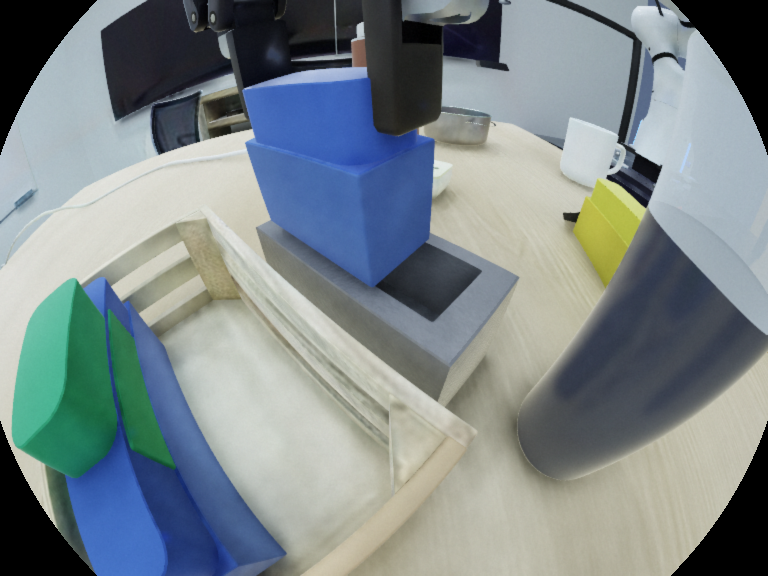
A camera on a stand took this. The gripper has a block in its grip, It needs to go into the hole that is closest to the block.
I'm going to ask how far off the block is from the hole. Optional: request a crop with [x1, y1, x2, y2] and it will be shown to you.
[200, 10, 600, 410]
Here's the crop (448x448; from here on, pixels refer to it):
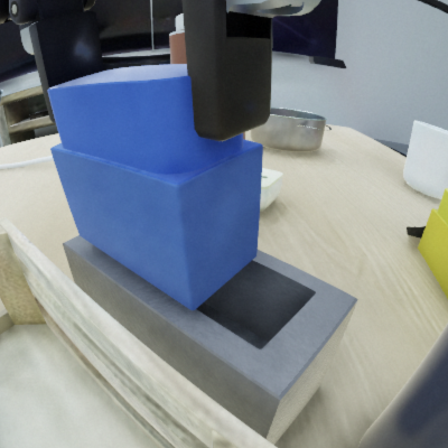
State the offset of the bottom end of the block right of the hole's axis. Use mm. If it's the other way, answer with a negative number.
-17.2
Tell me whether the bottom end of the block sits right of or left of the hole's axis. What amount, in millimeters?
17.2 mm left
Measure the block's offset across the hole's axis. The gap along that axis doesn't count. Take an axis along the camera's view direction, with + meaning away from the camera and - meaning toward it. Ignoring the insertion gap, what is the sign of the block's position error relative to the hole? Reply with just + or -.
+
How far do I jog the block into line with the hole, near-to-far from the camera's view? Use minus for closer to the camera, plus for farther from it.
-12.0 mm
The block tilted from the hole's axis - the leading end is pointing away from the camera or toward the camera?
away
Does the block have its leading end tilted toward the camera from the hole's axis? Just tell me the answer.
no
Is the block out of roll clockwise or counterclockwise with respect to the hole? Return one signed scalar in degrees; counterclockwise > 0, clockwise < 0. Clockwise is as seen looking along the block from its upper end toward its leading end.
1.0
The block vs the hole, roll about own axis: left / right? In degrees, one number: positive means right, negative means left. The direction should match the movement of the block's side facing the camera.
1.0
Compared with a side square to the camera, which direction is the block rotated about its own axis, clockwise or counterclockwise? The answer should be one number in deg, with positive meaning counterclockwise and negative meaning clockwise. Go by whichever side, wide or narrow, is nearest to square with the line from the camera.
35.4
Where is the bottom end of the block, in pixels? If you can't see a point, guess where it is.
(158, 242)
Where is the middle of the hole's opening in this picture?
(210, 273)
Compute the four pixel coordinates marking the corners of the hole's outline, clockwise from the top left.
(117, 258), (179, 226), (316, 292), (260, 350)
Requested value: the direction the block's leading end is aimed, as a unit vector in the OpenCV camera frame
[0.05, 0.64, 0.76]
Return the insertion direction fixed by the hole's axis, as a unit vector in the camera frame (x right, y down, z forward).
[0.01, 0.73, 0.69]
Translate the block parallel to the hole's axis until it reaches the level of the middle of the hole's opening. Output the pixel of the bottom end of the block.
(160, 256)
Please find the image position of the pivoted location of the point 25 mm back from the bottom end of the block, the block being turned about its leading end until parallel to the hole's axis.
(151, 174)
